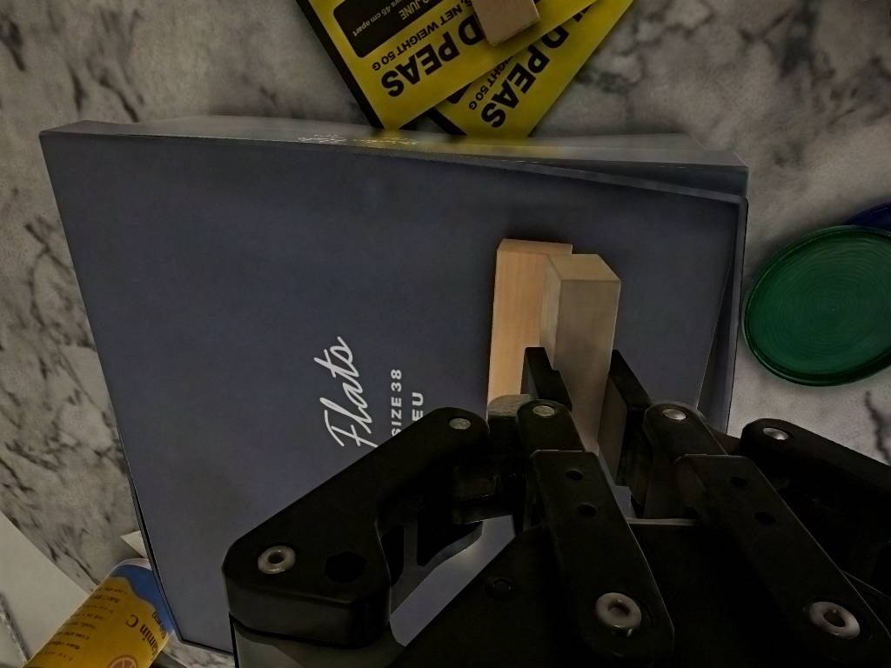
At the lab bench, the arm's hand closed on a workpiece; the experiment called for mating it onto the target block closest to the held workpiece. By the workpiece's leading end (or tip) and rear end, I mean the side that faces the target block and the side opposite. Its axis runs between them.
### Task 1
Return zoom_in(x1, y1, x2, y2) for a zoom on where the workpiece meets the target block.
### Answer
zoom_in(340, 30, 820, 510)
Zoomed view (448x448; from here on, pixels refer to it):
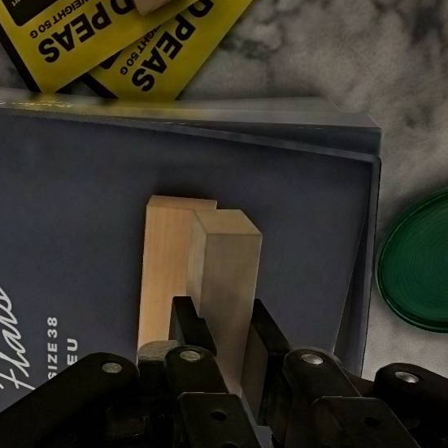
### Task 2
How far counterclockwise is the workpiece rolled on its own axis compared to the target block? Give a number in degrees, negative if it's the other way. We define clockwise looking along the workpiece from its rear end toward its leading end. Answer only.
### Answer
1.0
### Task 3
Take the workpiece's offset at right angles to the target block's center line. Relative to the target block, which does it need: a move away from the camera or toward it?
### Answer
away
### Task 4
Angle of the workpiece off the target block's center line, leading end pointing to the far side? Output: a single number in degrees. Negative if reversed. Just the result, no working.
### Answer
3.4
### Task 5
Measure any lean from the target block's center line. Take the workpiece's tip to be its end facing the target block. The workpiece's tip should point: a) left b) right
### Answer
b
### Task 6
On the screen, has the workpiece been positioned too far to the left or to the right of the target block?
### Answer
It has been positioned too far to the right.
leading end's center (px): (205, 321)
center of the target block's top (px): (172, 300)
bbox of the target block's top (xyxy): [134, 204, 217, 384]
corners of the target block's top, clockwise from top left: (145, 204), (217, 210), (196, 384), (134, 375)
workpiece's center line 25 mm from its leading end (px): (220, 360)
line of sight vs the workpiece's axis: 28.1°
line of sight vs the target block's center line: 26.7°
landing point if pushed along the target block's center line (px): (209, 279)
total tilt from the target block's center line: 11.8°
